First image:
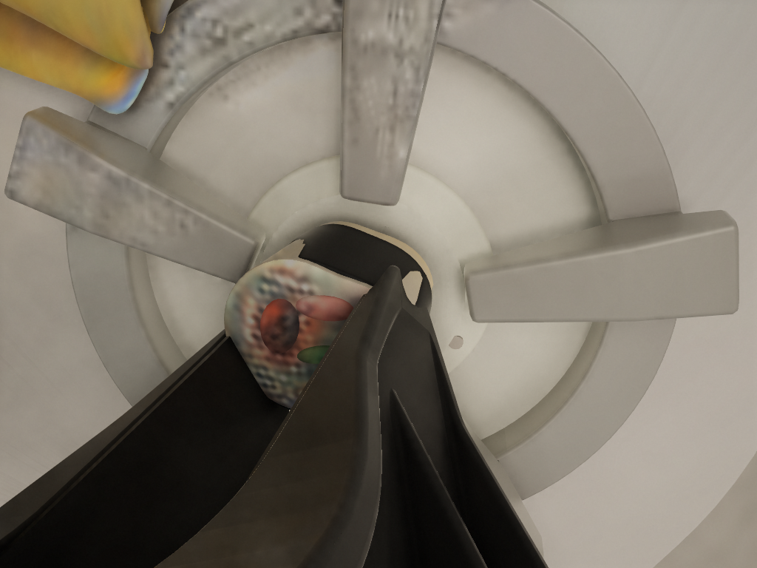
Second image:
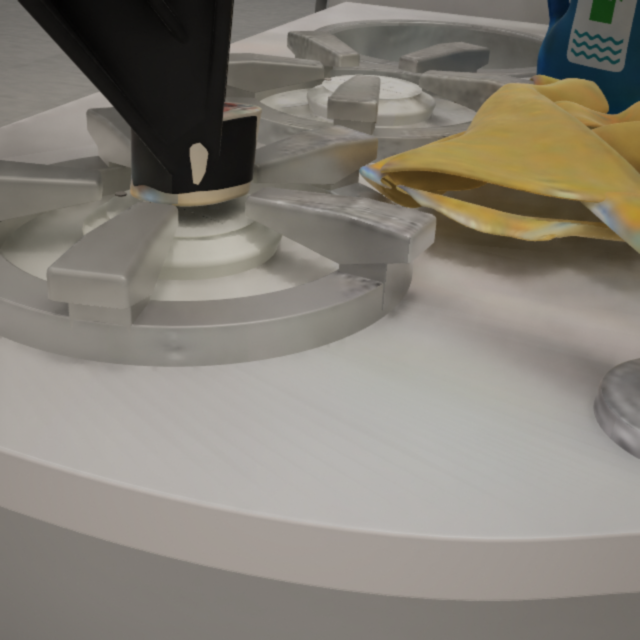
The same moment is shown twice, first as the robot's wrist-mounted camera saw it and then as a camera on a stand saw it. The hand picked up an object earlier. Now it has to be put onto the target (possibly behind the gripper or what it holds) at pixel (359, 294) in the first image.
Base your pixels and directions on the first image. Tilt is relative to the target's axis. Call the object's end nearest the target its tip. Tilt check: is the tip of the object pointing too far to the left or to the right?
right
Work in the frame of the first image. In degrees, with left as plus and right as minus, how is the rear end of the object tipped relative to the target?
+3°
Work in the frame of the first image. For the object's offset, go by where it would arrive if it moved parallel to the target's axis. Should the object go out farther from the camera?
Yes
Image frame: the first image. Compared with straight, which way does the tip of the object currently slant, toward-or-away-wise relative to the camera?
Toward the camera
